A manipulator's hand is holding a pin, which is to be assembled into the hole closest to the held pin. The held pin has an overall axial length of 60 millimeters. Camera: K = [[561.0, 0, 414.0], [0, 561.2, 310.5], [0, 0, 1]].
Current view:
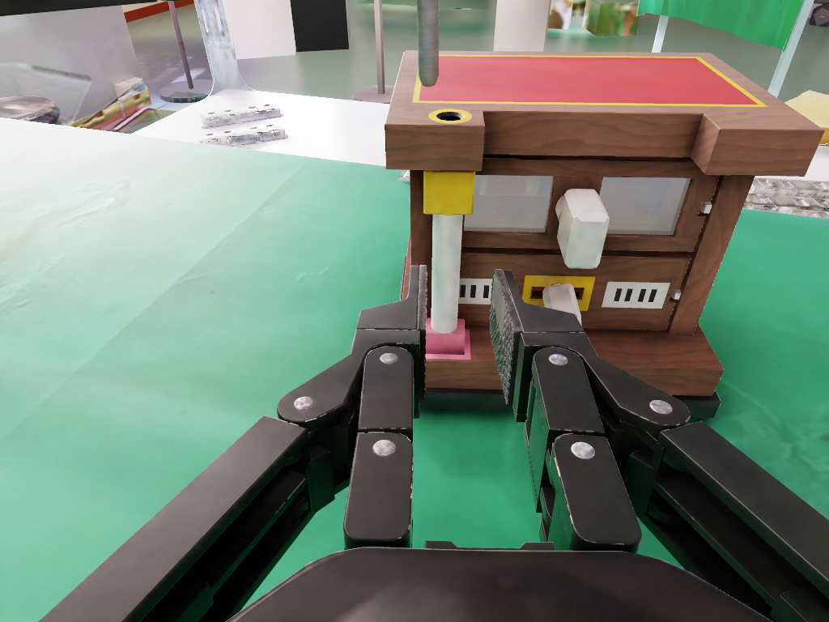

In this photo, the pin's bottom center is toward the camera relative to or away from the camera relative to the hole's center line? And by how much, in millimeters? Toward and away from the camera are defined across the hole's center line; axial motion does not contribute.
away, 2.4 mm
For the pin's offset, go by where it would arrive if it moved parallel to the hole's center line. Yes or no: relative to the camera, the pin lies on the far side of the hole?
Yes
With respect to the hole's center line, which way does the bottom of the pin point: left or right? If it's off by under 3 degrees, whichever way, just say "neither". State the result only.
neither
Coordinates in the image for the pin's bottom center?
(428, 85)
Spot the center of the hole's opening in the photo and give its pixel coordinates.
(450, 116)
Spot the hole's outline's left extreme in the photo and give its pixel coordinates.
(437, 115)
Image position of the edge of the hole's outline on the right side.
(462, 116)
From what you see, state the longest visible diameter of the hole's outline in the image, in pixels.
24 px
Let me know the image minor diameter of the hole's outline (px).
8 px
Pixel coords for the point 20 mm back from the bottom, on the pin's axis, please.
(428, 9)
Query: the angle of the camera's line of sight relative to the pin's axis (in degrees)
73 degrees
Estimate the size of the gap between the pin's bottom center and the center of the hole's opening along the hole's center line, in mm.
8.1 mm
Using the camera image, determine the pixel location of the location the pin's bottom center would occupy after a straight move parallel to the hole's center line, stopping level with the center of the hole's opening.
(428, 113)
